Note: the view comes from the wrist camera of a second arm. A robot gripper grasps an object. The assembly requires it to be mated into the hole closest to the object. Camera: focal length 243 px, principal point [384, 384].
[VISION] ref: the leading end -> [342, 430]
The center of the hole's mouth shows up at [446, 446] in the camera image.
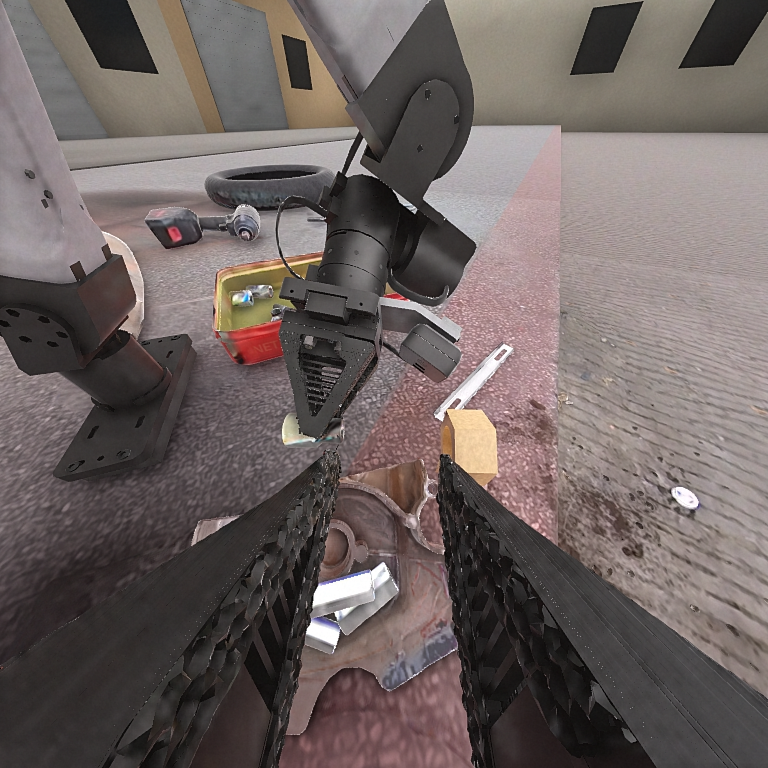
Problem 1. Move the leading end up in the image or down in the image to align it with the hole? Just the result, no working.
down

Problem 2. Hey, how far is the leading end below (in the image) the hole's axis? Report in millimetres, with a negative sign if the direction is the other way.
-9.6

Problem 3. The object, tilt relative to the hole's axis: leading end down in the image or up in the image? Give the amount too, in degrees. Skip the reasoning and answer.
1° up
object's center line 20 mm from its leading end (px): [317, 430]
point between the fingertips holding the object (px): [315, 434]
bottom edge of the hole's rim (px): [447, 467]
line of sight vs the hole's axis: 77°
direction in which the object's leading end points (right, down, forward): [1.00, 0.01, -0.03]
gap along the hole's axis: 82.2 mm
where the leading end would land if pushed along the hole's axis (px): [447, 433]
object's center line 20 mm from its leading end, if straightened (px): [317, 429]
